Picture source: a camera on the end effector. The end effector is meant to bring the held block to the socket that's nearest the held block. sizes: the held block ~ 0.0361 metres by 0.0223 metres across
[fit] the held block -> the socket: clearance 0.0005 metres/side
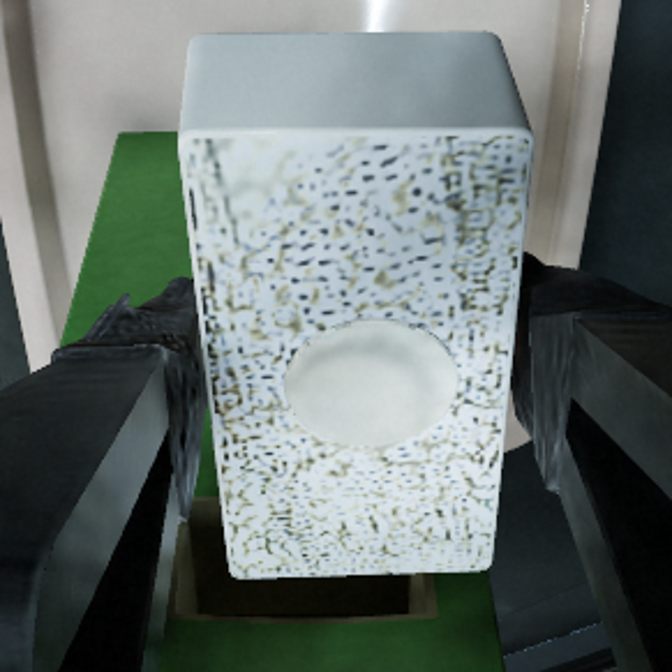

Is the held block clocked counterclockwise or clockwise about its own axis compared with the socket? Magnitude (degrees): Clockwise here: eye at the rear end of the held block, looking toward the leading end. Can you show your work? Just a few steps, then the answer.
Across its leading end, its midline runs from (231, 519) to (480, 510)
Matched to the socket, that would run from (232, 517) to (480, 512)
So it's rolled about 1° counterclockwise
=> 1 degree counterclockwise

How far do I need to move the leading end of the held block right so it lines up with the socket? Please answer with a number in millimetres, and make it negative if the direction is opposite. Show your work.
Leading end at (355, 514), socket at (300, 556)
Gap along the axis ≈ 13.2 mm
Pushed straight in, it lands at (354, 575)
Its miss has a component of 54.5 px right
Scale that way ≈ 6.55 px/mm
Offset = 54.5 / 6.55 = 8.3 mm
=> -8.3

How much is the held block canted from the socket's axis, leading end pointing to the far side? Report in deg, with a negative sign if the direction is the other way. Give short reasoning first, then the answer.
If it were straight, the held block would be seen about 43° from end-on
It's seen about 39° from end-on
Its rear end leans 43 - 39 = 4° to the near side, so its leading end points to the far side
=> +4

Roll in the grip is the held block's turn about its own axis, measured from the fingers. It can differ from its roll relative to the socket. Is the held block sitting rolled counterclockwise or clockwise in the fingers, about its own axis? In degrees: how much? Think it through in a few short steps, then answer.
Across its leading end, its midline runs from (231, 519) to (480, 510)
Square in the fingers, that would run from (231, 521) to (479, 508)
So it's rolled about 1° clockwise
=> 1 degree clockwise

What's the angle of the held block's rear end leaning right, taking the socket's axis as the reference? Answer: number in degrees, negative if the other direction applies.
-1

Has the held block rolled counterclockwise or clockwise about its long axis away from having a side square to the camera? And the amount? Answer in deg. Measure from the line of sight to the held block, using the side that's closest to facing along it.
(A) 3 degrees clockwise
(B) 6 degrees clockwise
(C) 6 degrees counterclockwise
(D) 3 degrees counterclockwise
D

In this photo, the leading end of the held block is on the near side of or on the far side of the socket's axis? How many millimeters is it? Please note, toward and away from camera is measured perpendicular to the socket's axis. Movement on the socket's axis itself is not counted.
3.8 mm to the near side

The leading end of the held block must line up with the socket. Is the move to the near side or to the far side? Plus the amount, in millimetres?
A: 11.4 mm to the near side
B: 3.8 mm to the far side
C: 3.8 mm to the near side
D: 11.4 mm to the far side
B

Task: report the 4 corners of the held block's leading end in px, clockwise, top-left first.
(233, 463), (469, 454), (491, 572), (230, 581)

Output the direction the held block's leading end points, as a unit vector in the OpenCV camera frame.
[0.06, 0.79, 0.62]

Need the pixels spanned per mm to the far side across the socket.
5.0
